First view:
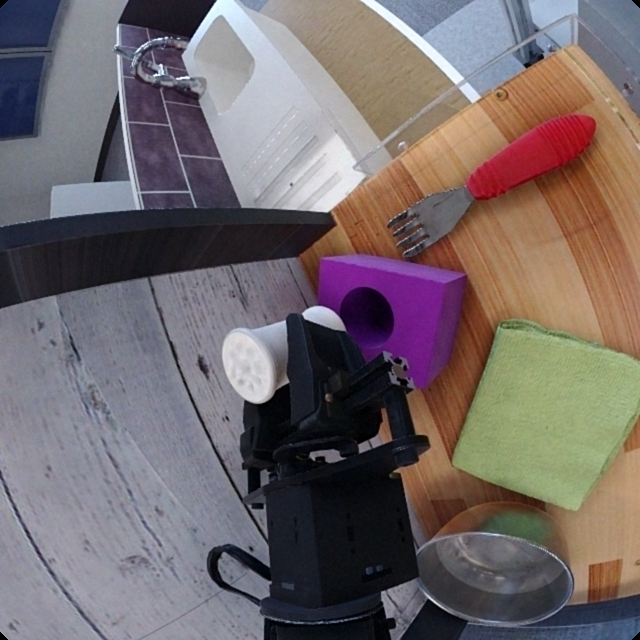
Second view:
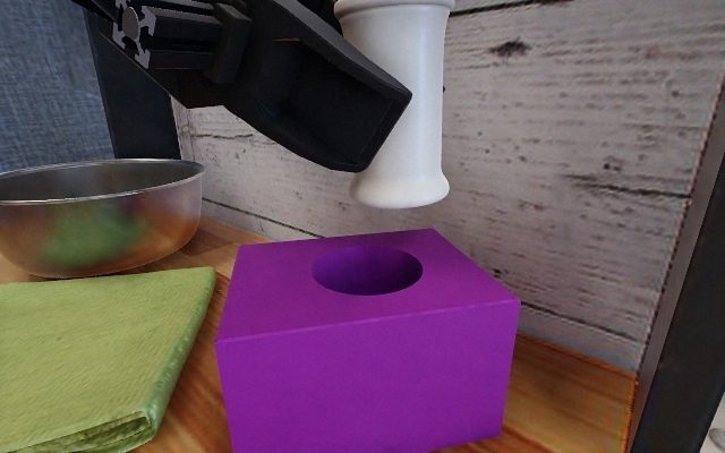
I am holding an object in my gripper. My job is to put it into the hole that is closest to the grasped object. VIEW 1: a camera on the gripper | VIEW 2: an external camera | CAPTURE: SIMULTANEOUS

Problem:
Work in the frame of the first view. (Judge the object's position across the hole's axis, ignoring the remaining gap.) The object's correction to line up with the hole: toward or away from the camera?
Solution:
Toward
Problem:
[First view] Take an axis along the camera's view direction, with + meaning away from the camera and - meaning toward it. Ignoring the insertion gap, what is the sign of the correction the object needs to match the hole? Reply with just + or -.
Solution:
-
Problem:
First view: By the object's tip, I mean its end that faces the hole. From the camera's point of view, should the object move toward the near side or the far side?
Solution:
Toward the near side.
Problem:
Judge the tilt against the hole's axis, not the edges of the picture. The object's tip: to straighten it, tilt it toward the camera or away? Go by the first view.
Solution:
Toward, by 3.6°.
